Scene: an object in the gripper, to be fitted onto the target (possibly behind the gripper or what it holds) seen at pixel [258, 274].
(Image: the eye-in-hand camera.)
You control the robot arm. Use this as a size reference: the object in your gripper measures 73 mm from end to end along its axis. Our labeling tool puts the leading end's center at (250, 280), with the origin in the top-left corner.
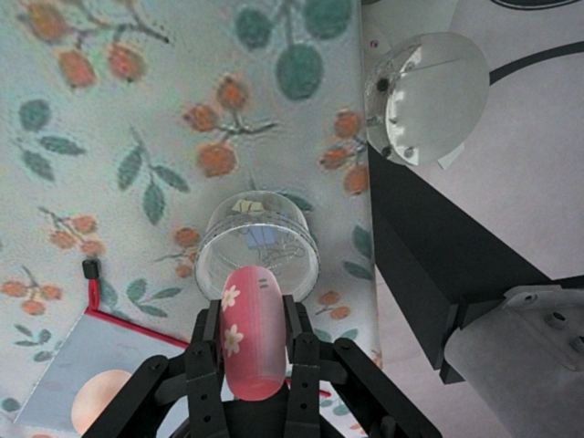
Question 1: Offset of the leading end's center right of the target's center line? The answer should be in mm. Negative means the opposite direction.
-6

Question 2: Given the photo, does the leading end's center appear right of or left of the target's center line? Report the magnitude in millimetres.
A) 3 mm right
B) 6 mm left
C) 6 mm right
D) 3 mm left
B

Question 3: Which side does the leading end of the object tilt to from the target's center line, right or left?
left

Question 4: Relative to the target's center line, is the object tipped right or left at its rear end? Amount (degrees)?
right, 4 degrees

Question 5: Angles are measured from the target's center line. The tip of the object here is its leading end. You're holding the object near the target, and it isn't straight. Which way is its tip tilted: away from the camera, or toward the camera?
toward

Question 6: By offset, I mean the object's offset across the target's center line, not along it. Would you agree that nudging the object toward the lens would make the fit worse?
Yes

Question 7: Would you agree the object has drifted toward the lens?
Yes
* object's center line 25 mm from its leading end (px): (252, 312)
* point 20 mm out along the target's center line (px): (258, 293)
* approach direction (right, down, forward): [-0.11, -0.51, 0.85]
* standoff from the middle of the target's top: 13 mm
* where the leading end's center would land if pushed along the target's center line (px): (251, 268)
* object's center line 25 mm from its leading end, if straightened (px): (249, 308)
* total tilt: 11 degrees
